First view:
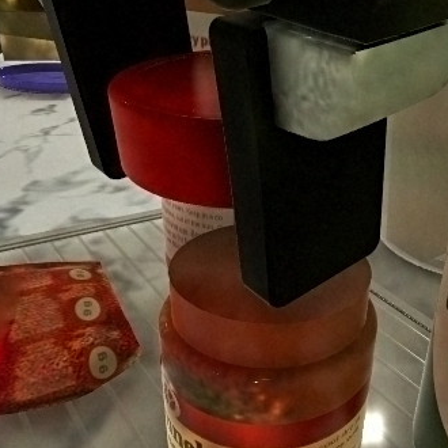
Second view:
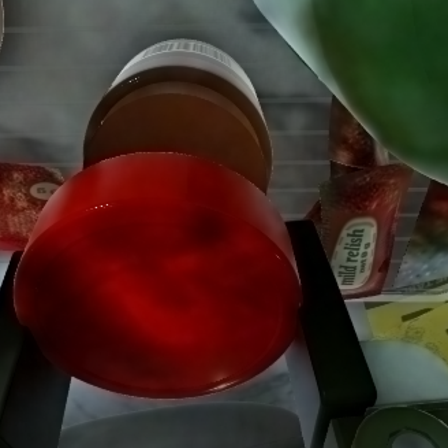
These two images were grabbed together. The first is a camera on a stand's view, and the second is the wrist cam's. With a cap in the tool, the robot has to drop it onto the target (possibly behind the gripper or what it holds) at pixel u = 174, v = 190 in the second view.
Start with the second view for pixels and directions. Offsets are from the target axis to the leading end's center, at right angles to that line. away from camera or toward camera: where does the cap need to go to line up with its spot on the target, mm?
toward camera, 3.7 mm
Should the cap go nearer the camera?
Yes
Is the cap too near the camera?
No
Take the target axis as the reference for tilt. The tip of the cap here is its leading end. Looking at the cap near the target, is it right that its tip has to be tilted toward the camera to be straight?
No
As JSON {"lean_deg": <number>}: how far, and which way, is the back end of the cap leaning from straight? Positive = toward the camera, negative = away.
{"lean_deg": -5}
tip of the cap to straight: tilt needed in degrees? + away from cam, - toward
+5°
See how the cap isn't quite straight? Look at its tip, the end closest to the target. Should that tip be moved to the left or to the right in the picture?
Right
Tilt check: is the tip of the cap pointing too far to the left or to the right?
left
